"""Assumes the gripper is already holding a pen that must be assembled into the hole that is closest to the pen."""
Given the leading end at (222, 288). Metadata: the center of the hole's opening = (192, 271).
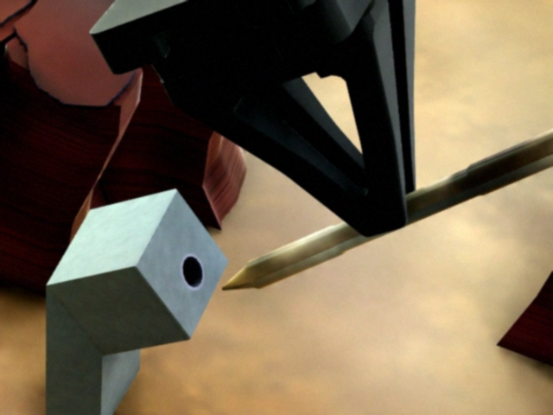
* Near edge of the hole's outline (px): (183, 273)
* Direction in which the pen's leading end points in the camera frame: [-0.79, 0.35, 0.50]
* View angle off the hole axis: 52 deg
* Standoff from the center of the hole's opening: 15.2 mm
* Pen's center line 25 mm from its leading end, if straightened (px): (285, 276)
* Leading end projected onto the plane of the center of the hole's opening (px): (186, 296)
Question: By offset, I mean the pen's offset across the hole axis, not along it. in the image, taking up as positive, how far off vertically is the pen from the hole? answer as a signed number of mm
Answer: -7.3 mm
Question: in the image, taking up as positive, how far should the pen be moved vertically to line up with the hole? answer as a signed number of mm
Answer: +7.3 mm
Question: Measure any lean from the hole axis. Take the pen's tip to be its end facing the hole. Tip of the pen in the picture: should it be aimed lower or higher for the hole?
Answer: higher
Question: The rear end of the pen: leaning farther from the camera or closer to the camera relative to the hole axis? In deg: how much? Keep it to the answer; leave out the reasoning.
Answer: 4 deg farther
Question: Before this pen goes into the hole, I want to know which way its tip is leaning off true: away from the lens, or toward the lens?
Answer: Toward the lens
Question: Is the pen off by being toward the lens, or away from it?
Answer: Toward the lens, 6.0 mm.
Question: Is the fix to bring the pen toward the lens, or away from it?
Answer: Away from the lens, 6.0 mm.
